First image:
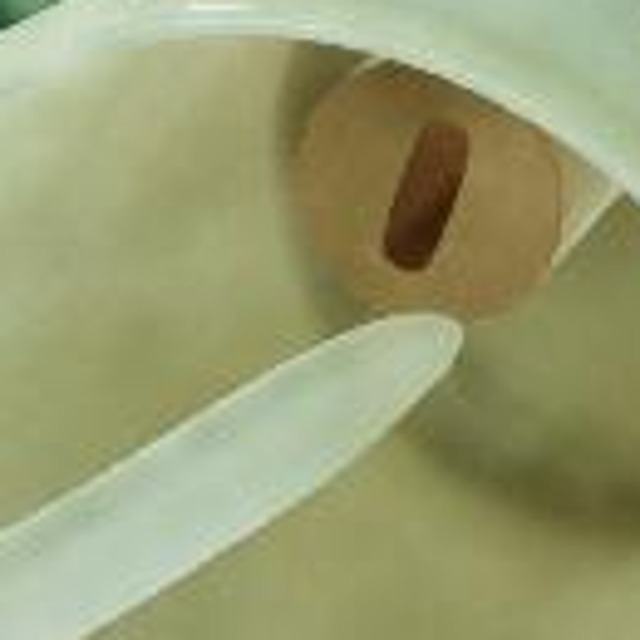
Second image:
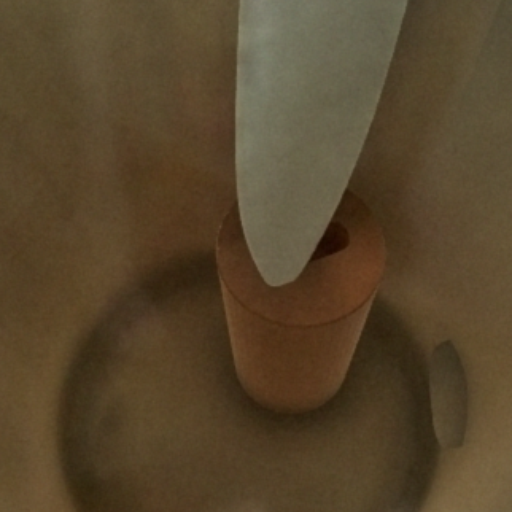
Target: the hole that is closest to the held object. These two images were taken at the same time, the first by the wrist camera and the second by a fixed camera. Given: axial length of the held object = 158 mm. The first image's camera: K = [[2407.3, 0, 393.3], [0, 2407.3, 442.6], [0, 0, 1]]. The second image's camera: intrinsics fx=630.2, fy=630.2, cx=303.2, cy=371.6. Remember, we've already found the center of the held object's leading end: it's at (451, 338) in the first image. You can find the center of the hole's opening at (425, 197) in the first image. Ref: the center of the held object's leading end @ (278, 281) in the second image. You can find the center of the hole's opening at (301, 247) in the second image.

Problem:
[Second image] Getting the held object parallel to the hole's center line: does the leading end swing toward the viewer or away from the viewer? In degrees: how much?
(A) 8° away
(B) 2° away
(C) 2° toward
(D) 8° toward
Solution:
A
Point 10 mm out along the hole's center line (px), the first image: (382, 236)
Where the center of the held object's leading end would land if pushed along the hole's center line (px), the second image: (278, 310)
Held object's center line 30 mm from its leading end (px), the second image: (312, 65)
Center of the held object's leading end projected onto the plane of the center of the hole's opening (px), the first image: (486, 300)
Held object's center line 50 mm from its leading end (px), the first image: (148, 514)

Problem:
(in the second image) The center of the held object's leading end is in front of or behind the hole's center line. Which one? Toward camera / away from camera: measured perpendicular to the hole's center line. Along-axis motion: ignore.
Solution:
In front

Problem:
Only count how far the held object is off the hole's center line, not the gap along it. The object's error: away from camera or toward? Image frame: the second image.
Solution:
Toward the camera.
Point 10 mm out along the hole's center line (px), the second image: (305, 206)
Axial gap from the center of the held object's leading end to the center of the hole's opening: 8.7 mm

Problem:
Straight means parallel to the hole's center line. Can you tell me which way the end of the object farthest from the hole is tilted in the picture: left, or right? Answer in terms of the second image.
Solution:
Right

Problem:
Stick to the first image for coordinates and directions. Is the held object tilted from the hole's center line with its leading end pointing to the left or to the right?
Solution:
Right

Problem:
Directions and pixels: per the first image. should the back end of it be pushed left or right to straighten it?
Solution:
right
